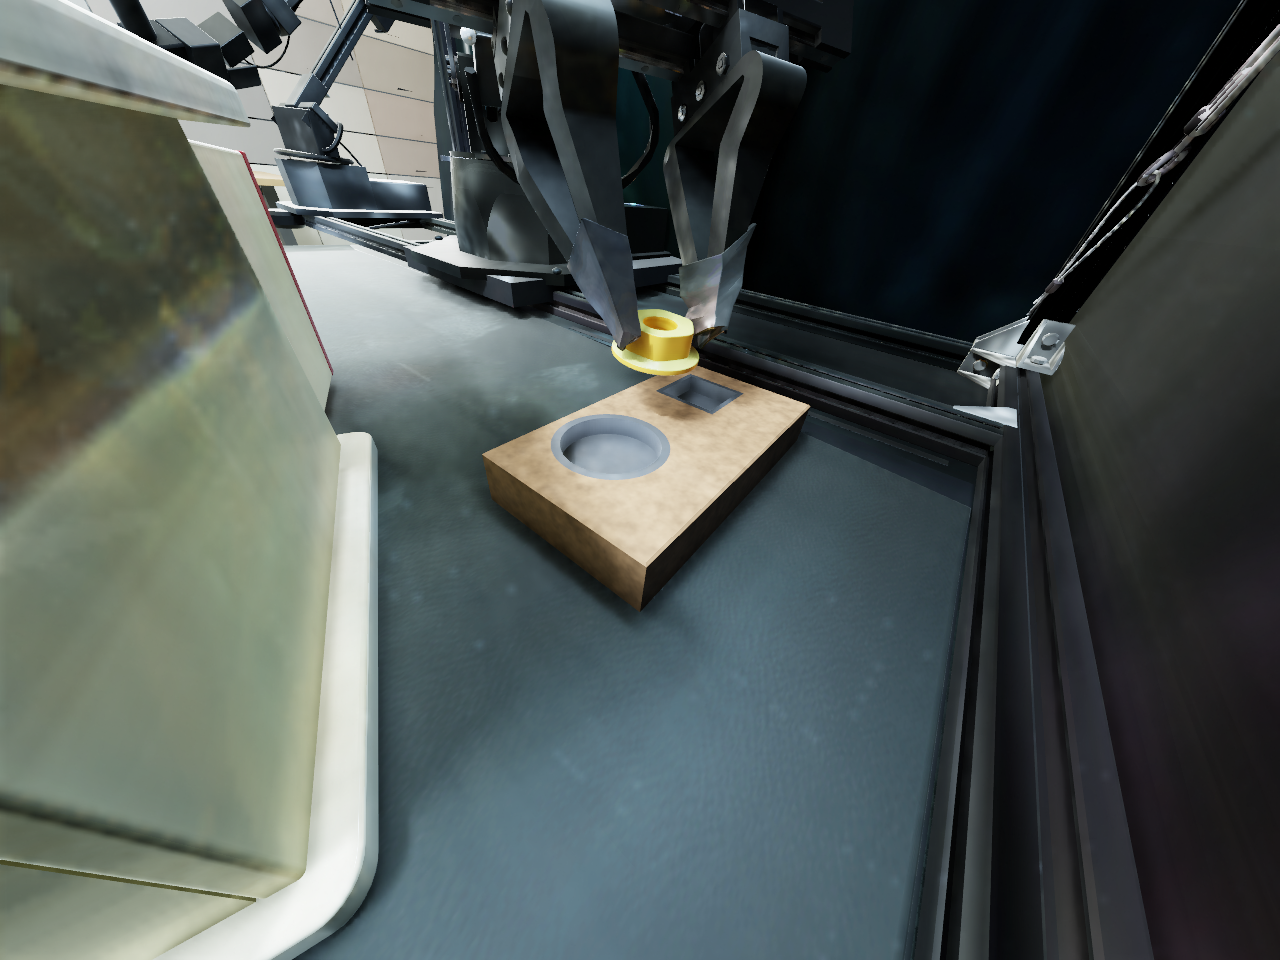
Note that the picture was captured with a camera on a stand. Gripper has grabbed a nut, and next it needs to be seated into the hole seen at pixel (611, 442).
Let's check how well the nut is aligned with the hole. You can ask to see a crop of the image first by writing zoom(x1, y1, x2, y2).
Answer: zoom(490, 270, 770, 550)
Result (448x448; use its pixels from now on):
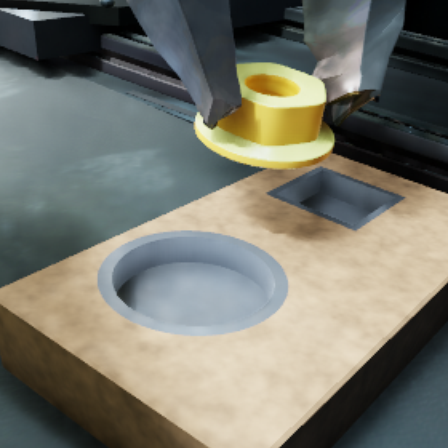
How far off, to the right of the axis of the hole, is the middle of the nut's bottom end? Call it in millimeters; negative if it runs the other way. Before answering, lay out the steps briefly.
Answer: Leading end at (264, 136), hole at (194, 276)
Gap along the axis ≈ 24.9 mm
Pushed straight in, it lands at (254, 226)
Its miss has a component of 55.7 px to the right
Scale that way ≈ 3.92 px/mm
Offset = 55.7 / 3.92 = 14.2 mm
Answer: 14.2
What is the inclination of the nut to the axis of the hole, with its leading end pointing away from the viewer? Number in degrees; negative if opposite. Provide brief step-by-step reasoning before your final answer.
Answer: Leading end at (264, 136)
10 mm back along its center line: (270, 95)
If it were straight, that would be at (268, 94)
The difference has a component of 1.1 px toward the viewer
At about 1.28 px/mm, that's 1.1 / 1.28 = 0.9 mm
Its tail end leans asin(0.9 / 10) = 5° that way, so its leading end points away from the viewer
Answer: 5
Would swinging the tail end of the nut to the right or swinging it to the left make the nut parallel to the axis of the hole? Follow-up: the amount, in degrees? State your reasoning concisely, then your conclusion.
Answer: Leading end at (264, 136)
10 mm back along its center line: (270, 95)
If it were straight, that would be at (268, 94)
The difference has a component of 2.0 px to the right
At about 4.21 px/mm, that's 2.0 / 4.21 = 0.5 mm
Its tail end leans asin(0.5 / 10) = 3° that way, so its leading end points to the left
Answer: Left, 3°
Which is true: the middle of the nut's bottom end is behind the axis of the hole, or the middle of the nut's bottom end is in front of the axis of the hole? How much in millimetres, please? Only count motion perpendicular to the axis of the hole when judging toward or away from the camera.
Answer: Behind, 27.8 mm
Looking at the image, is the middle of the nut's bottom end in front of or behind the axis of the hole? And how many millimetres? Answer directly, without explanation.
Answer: Behind, 27.8 mm
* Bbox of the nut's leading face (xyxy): [194, 106, 332, 170]
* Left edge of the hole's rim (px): (113, 270)
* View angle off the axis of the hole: 57°
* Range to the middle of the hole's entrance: 14.2 cm
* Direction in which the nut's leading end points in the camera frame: [-0.13, 0.72, 0.68]
